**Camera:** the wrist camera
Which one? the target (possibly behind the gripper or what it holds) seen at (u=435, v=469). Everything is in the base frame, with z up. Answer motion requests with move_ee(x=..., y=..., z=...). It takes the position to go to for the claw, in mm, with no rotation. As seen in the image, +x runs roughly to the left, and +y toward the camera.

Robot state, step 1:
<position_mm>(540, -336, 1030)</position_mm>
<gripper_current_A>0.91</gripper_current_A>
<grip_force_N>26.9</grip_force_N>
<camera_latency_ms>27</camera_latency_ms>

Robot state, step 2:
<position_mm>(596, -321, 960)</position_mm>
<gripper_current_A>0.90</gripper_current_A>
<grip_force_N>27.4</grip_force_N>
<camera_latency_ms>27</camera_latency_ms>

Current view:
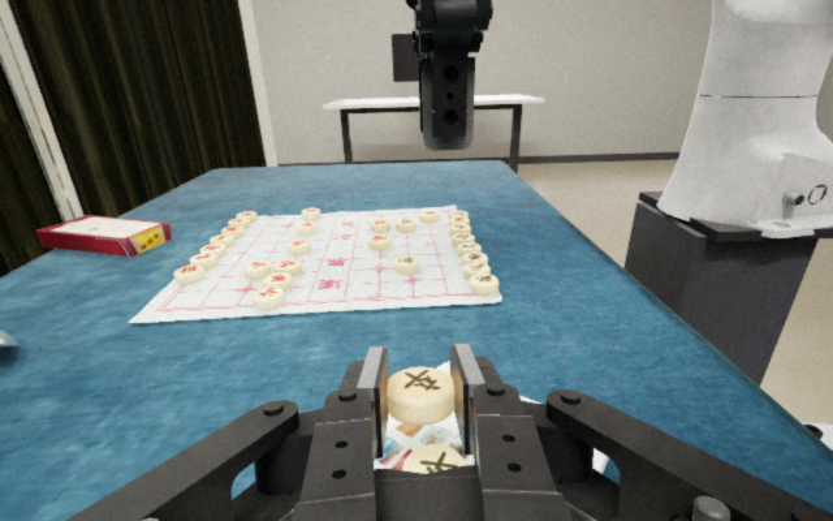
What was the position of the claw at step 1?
(540, -336, 1030)
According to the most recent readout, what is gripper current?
0.90 A
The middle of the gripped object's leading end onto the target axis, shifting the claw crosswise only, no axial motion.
move_ee(x=591, y=-316, z=960)
